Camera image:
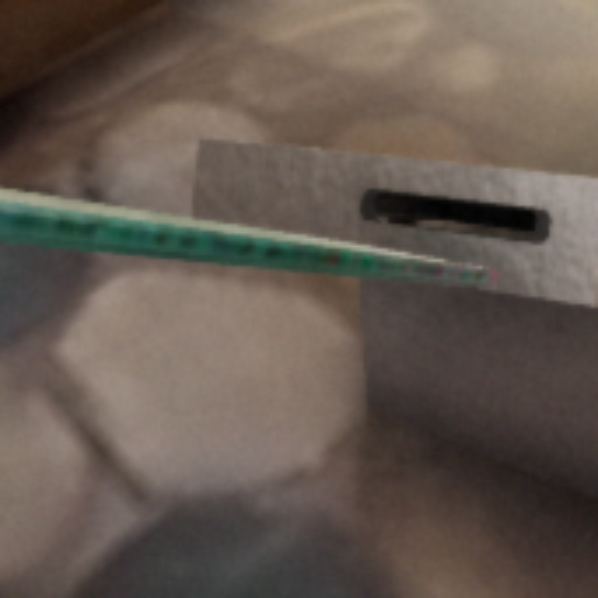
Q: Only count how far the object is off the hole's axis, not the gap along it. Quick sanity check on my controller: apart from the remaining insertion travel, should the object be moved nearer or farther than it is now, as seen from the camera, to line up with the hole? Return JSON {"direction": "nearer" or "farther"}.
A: {"direction": "nearer"}
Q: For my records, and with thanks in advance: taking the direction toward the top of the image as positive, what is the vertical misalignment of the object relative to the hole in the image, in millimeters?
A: -4.0 mm
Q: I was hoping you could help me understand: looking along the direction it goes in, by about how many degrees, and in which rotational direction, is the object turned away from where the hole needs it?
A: 2° clockwise
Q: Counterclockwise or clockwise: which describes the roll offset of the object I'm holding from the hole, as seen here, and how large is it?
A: Clockwise, 2°.
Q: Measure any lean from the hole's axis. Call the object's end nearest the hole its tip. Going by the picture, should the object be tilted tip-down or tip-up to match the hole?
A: tip-up
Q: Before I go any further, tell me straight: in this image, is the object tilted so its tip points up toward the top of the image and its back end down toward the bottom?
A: No
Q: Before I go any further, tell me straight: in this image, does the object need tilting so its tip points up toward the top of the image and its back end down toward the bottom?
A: Yes
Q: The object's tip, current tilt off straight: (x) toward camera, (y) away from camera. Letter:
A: y
